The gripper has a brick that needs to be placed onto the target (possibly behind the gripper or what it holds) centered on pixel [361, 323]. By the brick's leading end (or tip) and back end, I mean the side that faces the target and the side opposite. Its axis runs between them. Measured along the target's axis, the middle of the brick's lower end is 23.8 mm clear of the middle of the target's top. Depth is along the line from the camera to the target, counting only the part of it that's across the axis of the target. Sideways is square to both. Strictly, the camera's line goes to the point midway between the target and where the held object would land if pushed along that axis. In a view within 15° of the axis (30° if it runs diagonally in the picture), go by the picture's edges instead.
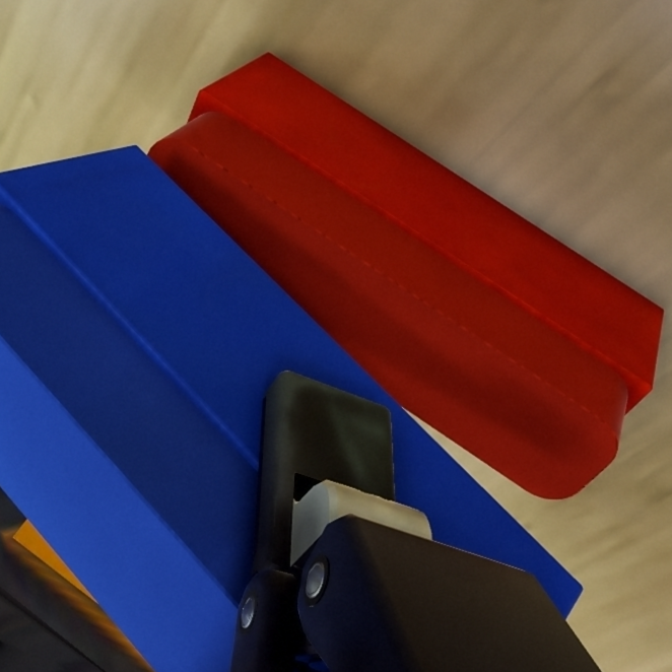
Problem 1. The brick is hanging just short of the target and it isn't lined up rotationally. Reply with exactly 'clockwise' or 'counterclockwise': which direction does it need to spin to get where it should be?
counterclockwise

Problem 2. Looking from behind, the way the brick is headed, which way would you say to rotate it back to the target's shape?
Counterclockwise.

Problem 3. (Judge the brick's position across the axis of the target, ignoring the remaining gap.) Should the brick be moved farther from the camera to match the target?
No

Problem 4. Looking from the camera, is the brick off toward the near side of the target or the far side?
Far side

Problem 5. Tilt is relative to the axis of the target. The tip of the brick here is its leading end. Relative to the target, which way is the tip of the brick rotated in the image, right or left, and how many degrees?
Right, 14 degrees

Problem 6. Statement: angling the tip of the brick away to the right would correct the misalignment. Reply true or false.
false

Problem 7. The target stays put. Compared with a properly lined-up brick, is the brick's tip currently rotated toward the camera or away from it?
The tip is rotated 2° away from the camera.

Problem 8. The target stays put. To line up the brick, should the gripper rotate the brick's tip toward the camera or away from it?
Rotate the tip 2° toward the camera.

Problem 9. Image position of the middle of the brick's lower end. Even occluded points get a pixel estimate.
[305, 394]

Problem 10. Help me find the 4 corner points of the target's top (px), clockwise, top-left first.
[157, 121], [637, 442], [556, 515], [122, 220]

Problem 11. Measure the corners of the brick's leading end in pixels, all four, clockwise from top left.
[134, 142], [586, 588], [485, 661], [90, 246]

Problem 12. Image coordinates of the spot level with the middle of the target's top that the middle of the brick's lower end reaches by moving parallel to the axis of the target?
[346, 338]

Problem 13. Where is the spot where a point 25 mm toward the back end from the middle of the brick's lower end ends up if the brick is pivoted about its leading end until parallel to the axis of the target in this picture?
[252, 468]
